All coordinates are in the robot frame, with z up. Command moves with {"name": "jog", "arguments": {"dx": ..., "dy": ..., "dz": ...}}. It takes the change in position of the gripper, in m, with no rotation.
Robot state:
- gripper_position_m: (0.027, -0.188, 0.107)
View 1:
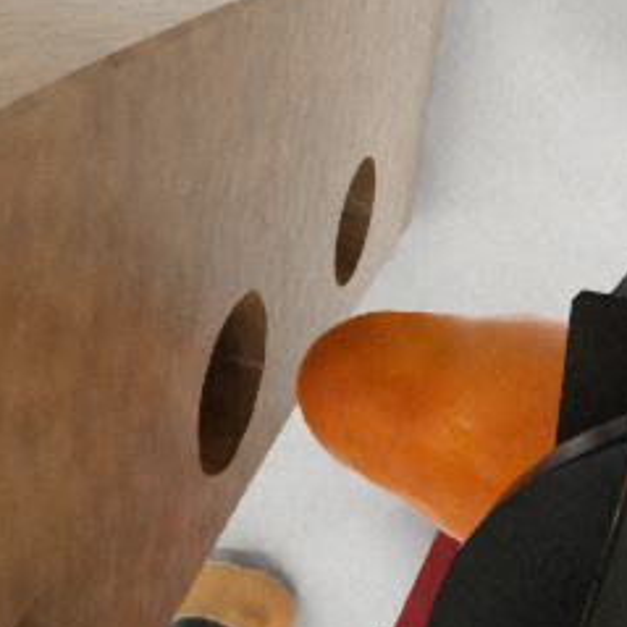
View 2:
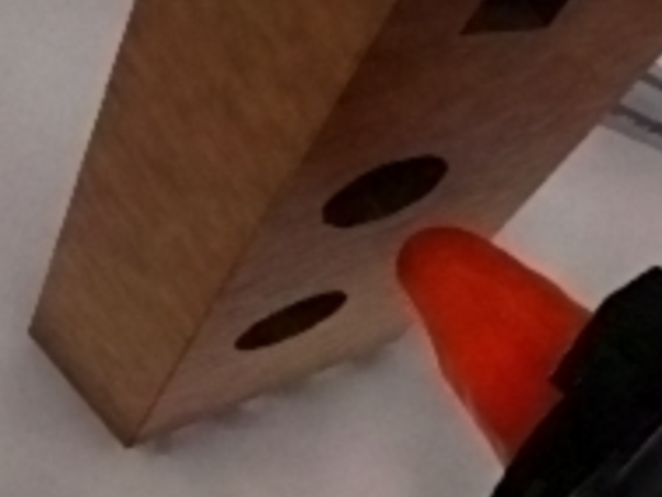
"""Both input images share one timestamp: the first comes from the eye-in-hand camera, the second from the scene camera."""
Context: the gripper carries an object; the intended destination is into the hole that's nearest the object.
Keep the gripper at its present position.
{"name": "jog", "arguments": {"dx": 0.000, "dy": 0.000, "dz": 0.000}}
